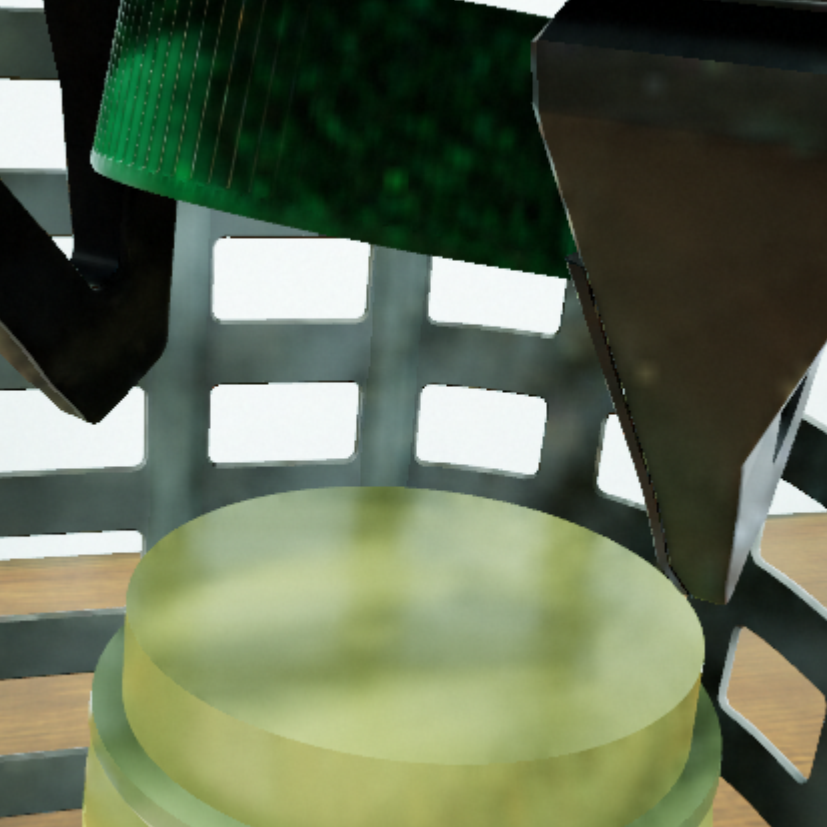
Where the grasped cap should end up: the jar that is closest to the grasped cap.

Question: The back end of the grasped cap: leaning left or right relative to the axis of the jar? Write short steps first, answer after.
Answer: Leading end at [428, 225]
20 mm back along its center line: [466, 26]
If it were straight, that would be at [444, 23]
The difference has a component of 22.1 px right
At about 10.25 px/mm, that's 22.1 / 10.25 = 2.2 mm
Its back end leans asin(2.2 / 20) = 6° that way, so its leading end points left
Final answer: Right
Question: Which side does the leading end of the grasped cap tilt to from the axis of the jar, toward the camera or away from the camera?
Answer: Toward
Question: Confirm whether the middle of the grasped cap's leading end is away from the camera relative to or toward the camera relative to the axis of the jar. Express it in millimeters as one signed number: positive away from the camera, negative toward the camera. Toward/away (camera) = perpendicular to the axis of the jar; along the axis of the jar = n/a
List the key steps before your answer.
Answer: Leading end at [428, 225], jar at [416, 597]
Gap along the axis ≈ 38.5 mm
Pushed straight on, it lands at [400, 575]
Its miss has a component of 20.2 px away from the camera
Scale that way ≈ 4.32 px/mm
Offset = 20.2 / 4.32 = 4.7 mm
Final answer: 4.7
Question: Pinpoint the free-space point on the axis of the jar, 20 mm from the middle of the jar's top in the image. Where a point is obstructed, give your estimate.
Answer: [431, 416]
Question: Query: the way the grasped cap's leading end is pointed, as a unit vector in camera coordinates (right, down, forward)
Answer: [-0.18, 0.98, 0.12]
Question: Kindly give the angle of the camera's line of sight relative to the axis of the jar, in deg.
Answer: 63°
